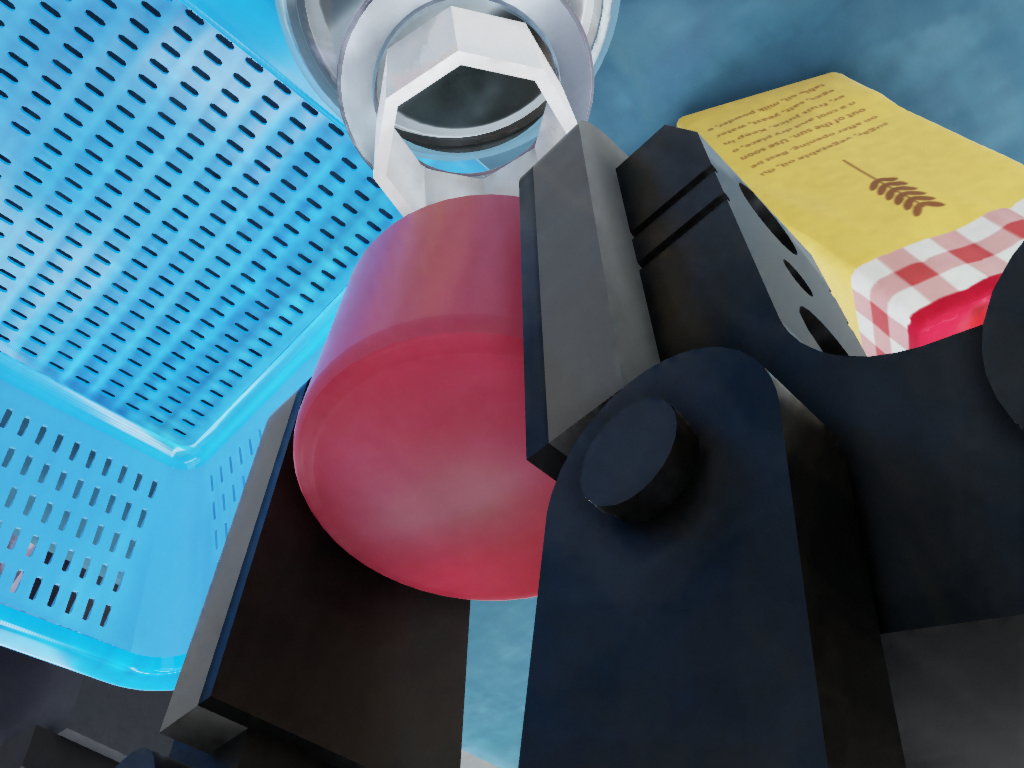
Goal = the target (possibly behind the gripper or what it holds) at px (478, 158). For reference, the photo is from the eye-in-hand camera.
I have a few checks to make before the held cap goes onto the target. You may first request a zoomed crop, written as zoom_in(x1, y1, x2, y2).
zoom_in(130, 10, 760, 640)
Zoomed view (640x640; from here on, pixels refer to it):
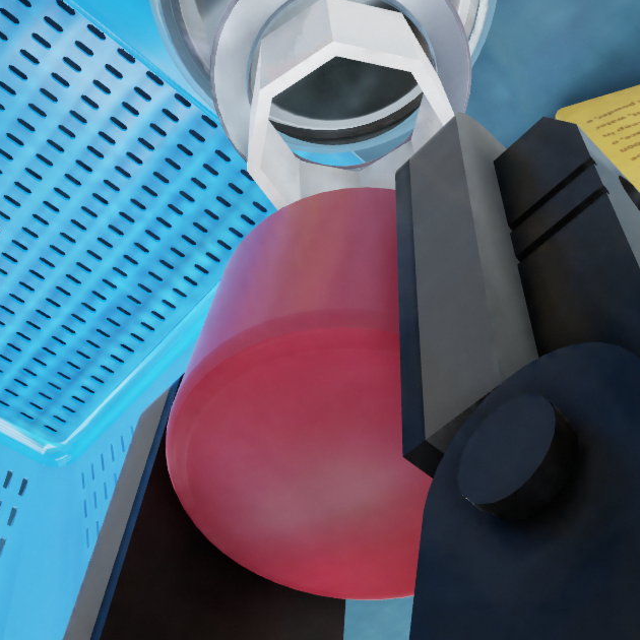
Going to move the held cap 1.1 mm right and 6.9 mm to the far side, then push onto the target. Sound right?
Not yet. That move goes the wrong way. Tilt the held cap's back end 9° right, pivoting on its leading end. Shift the held cap 1.1 mm right and 6.9 mm to the near side. Then slide it straight on.
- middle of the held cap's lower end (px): (371, 331)
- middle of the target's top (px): (354, 150)
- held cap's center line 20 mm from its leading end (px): (354, 478)
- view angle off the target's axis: 24°
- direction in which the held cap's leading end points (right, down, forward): [0.05, -0.61, 0.79]
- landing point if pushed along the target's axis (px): (353, 207)
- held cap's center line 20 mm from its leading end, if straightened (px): (393, 479)
